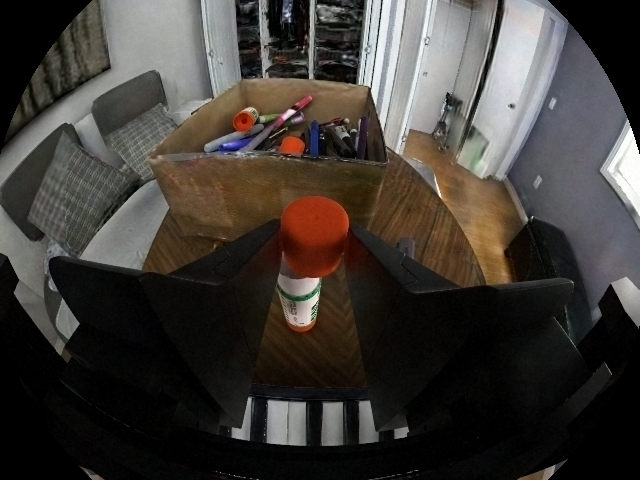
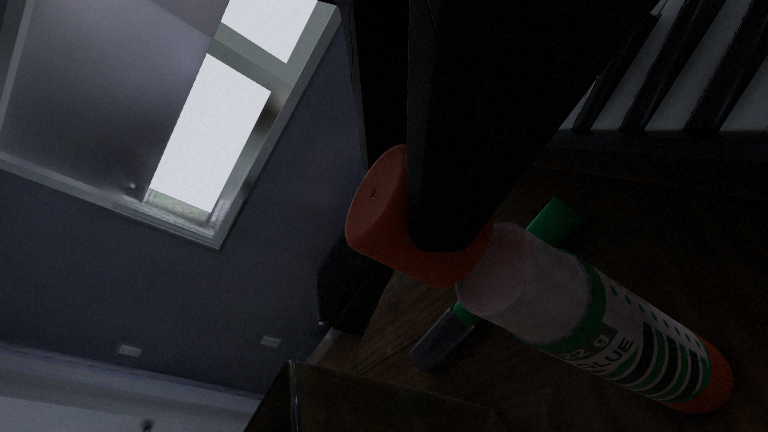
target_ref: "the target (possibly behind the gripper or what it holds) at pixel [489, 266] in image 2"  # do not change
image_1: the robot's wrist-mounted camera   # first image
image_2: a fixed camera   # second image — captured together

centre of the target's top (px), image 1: [297, 258]
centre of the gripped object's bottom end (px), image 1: [312, 252]
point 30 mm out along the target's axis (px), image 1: [295, 215]
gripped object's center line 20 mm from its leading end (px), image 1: [314, 223]
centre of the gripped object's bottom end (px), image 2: [452, 236]
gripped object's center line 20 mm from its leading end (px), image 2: [385, 200]
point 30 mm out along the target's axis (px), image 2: [385, 209]
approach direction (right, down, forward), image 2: [0.81, 0.43, 0.40]
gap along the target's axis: 7.9 mm
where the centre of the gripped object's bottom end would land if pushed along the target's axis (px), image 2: [475, 249]
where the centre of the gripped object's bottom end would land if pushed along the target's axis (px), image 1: [312, 261]
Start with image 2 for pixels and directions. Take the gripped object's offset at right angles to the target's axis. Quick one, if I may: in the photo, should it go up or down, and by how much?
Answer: Down, 1.9 mm
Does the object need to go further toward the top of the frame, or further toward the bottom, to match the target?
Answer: Further toward the bottom
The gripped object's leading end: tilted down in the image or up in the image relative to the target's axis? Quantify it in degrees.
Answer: 0 degrees
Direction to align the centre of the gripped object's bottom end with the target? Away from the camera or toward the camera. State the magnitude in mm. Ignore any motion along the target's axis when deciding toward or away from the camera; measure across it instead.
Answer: toward, 7.3 mm
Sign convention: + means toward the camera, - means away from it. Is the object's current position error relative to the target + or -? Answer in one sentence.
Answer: The error is -.
